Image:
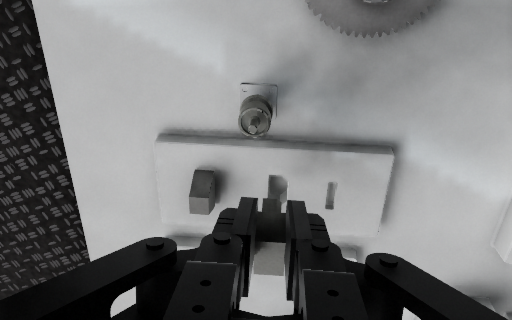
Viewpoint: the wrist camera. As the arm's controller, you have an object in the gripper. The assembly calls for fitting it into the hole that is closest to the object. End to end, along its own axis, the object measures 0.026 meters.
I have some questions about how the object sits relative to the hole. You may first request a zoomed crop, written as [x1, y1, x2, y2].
[190, 140, 370, 320]
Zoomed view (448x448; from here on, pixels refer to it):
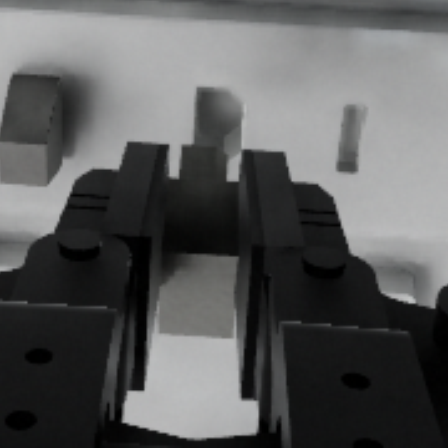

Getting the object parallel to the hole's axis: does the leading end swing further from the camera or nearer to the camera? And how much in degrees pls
Further, 11 degrees

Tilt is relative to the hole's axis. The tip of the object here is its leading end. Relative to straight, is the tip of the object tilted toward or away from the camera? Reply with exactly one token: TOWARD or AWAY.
TOWARD

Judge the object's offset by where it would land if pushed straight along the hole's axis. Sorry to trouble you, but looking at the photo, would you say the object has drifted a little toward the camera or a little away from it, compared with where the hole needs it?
toward

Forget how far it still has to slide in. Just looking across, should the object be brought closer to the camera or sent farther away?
farther away

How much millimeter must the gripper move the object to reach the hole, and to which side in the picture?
2.4 mm to the right

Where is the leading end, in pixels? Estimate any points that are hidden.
(203, 179)

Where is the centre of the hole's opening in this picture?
(218, 127)

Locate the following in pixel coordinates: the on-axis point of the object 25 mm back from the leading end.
(197, 293)

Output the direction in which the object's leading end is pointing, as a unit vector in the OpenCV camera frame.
[0.07, -0.63, 0.78]

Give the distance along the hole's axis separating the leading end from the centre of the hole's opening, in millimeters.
25.4 mm

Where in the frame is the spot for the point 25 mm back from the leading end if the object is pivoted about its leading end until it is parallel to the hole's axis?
(197, 272)

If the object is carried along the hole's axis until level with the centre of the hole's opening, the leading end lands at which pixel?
(208, 105)
